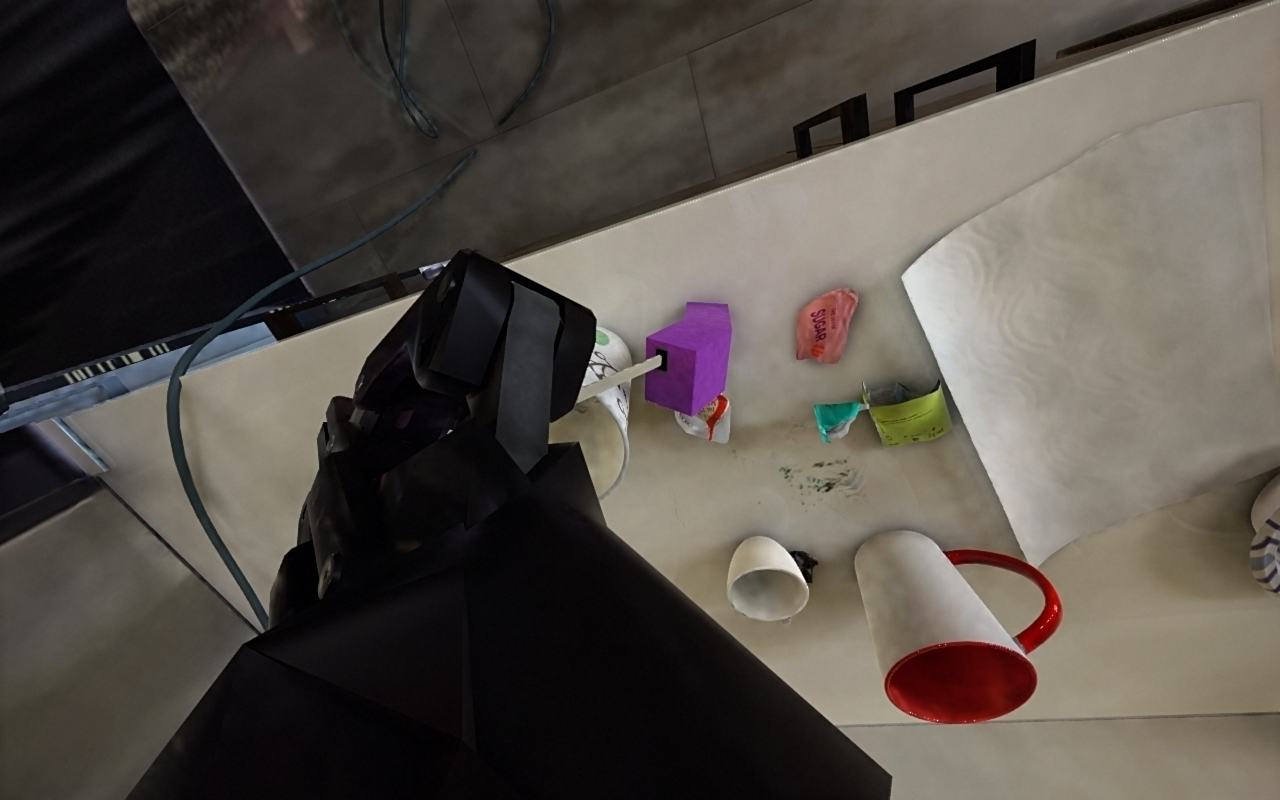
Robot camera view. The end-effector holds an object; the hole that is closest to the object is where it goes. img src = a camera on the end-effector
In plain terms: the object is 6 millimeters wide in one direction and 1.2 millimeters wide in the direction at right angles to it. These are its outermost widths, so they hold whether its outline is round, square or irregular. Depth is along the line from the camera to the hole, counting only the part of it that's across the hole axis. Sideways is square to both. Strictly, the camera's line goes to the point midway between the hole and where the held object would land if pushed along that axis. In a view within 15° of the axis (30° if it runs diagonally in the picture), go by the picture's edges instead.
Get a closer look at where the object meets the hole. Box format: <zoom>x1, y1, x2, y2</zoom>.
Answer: <zoom>600, 310, 700, 410</zoom>
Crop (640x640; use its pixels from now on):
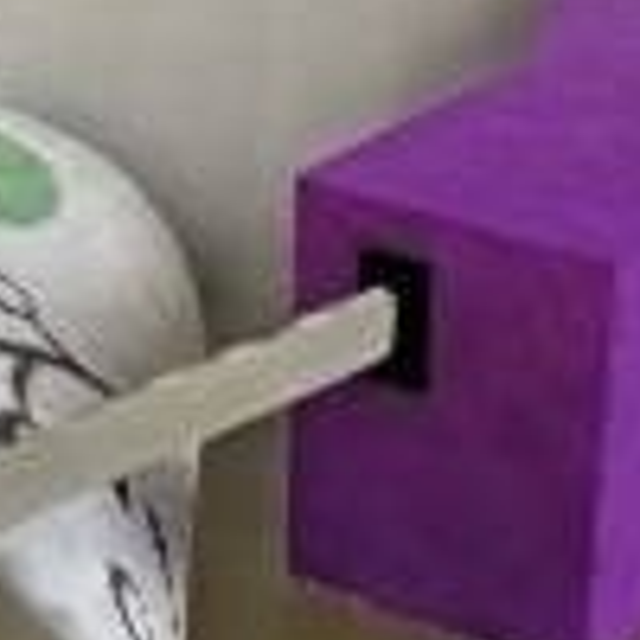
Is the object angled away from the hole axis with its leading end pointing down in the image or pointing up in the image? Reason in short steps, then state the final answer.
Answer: Leading end at (388, 320)
30 mm back along its center line: (160, 419)
If it were straight, that would be at (164, 447)
The difference has a component of 27.1 px up in the image
At about 13.4 px/mm, that's 27.1 / 13.4 = 2.0 mm
Its tail end leans asin(2.0 / 30) = 4° that way, so its leading end points down in the image
Answer: Down
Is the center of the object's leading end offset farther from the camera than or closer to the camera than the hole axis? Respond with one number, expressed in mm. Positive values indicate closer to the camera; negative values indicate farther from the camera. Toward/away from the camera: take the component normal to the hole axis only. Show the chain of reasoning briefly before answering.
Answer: Leading end at (388, 320), hole at (393, 320)
Gap along the axis ≈ 5.9 mm
Pushed straight in, it lands at (427, 297)
Its miss has a component of 41.5 px closer to the camera
Scale that way ≈ 9.19 px/mm
Offset = 41.5 / 9.19 = 4.5 mm
Answer: 4.5
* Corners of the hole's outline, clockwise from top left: (360, 245), (431, 265), (425, 395), (356, 373)
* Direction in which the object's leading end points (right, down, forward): [0.60, -0.31, 0.73]
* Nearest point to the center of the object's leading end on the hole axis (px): (353, 343)
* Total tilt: 4 degrees
